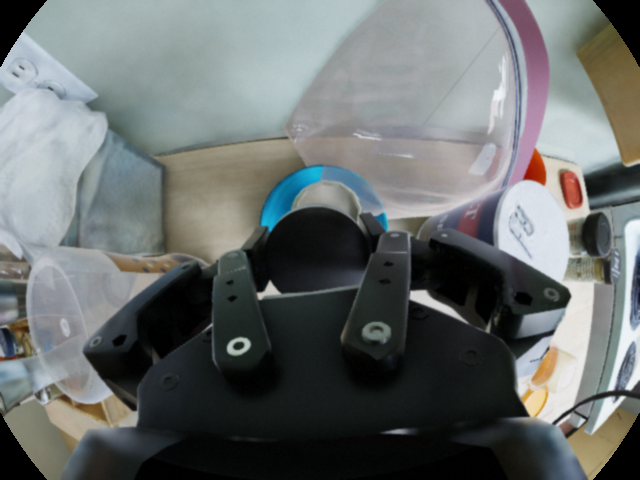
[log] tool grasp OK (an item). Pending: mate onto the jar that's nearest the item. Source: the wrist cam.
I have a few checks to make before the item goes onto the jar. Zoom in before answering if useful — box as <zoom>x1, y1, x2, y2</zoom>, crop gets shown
<zoom>170, 120, 440, 390</zoom>
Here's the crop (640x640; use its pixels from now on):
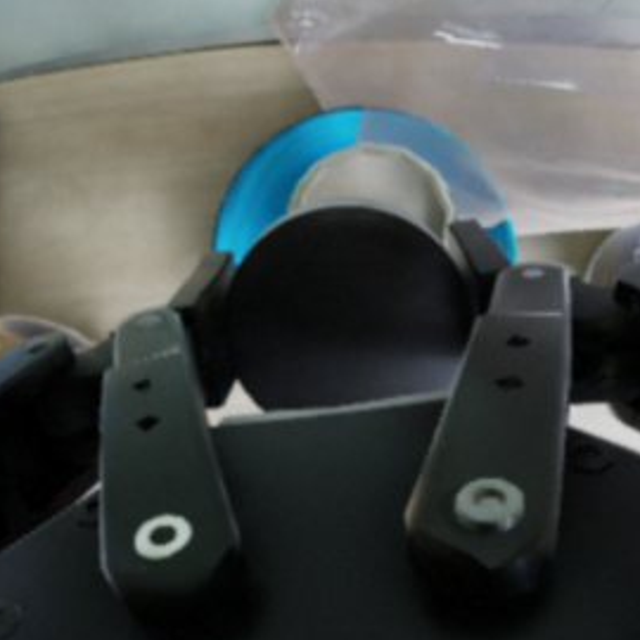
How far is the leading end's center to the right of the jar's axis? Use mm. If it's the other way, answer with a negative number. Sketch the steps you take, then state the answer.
Leading end at (348, 313), jar at (374, 219)
Gap along the axis ≈ 28.7 mm
Pushed straight on, it lands at (348, 317)
Its miss has a component of 26.1 px to the left
Scale that way ≈ 3.79 px/mm
Offset = 26.1 / 3.79 = 6.9 mm
Answer: -6.9
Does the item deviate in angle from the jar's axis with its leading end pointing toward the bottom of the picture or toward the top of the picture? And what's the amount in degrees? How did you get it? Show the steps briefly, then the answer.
Leading end at (348, 313)
10 mm back along its center line: (347, 329)
If it were straight, that would be at (347, 312)
The difference has a component of 17.0 px toward the bottom of the picture
At about 5.06 px/mm, that's 17.0 / 5.06 = 3.4 mm
Its rear end leans asin(3.4 / 10) = 20° that way, so its leading end points toward the top of the picture
Answer: Up, 20°
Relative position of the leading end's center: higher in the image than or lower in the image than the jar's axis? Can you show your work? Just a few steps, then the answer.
Leading end at (348, 313), jar at (374, 219)
Gap along the axis ≈ 28.7 mm
Pushed straight on, it lands at (348, 317)
Its miss has a component of 97.8 px toward the bottom of the picture
Scale that way ≈ 3.77 px/mm
Offset = 97.8 / 3.77 = 25.9 mm
Answer: Lower
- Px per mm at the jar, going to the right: 3.7
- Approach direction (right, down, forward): [-0.01, 0.08, 1.00]
